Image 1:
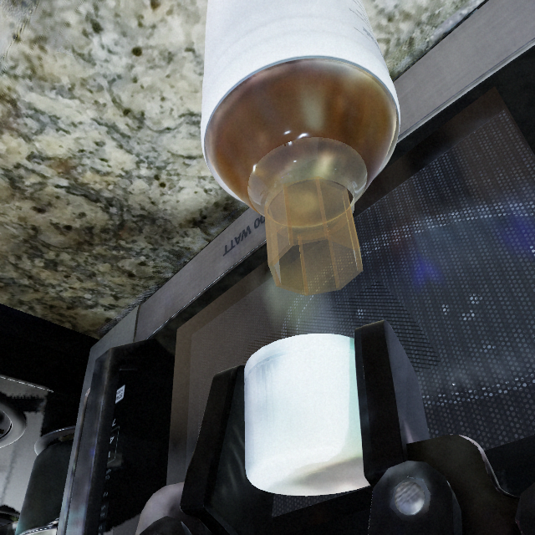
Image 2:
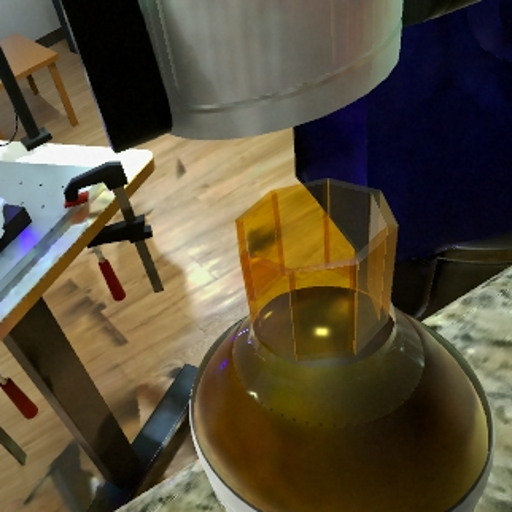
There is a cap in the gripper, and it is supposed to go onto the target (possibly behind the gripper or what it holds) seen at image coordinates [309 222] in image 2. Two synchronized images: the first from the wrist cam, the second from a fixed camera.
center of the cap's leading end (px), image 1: (310, 367)
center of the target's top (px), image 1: (316, 267)
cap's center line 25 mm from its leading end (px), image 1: (323, 479)
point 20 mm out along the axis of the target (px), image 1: (326, 334)
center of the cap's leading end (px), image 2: (262, 76)
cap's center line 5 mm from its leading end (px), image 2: (258, 35)
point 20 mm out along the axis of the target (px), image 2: (303, 107)
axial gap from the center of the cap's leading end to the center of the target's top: 26.6 mm
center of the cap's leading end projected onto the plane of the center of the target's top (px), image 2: (279, 236)
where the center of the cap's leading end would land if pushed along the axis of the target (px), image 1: (299, 276)
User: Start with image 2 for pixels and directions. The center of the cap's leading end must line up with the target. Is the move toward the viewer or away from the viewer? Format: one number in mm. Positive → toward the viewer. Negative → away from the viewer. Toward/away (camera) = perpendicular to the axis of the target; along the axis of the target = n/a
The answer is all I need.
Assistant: -2.8
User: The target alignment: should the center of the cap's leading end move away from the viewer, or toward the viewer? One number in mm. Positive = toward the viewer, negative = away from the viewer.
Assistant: -2.8
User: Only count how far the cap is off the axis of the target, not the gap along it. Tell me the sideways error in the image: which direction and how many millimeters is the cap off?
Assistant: Left, 4.7 mm
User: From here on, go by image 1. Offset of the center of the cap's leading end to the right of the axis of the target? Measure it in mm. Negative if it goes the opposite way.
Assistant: -4.7
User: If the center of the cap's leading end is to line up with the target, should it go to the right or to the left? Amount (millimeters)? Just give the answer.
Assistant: right, 4.7 mm
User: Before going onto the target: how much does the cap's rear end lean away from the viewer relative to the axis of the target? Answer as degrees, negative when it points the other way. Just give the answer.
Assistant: -1
